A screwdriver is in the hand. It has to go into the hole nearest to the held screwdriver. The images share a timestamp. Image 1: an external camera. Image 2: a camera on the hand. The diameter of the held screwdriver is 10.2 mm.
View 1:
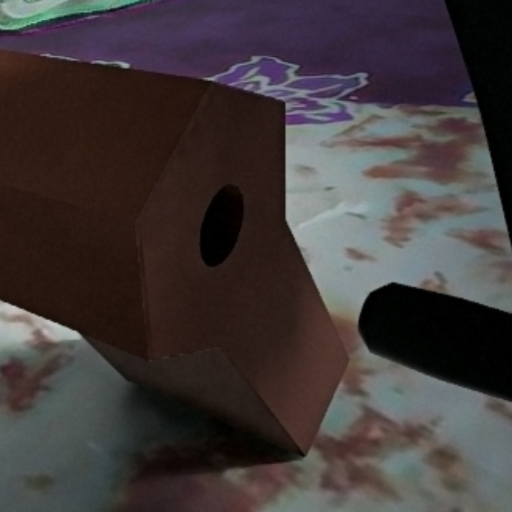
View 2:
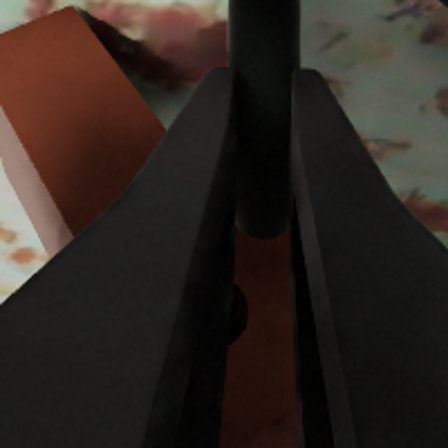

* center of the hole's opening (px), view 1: (222, 225)
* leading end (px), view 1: (367, 312)
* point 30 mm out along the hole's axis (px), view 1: (433, 282)
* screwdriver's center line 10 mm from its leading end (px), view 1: (452, 339)
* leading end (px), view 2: (264, 218)
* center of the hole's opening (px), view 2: (209, 312)
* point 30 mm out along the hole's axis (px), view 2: (204, 208)
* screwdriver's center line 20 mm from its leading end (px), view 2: (264, 131)
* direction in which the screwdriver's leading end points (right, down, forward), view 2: [0.01, 0.73, 0.68]
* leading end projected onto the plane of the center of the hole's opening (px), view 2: (261, 303)
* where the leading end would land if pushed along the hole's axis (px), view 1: (192, 259)
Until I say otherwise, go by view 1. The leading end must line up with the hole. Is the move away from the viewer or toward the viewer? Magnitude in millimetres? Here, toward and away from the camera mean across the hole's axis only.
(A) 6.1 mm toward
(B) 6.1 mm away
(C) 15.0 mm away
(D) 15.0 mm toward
B
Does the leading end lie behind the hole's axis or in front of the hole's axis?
in front
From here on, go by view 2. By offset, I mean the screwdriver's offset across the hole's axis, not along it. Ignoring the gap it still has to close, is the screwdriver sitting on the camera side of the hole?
No
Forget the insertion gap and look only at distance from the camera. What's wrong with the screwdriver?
Too far from the camera.
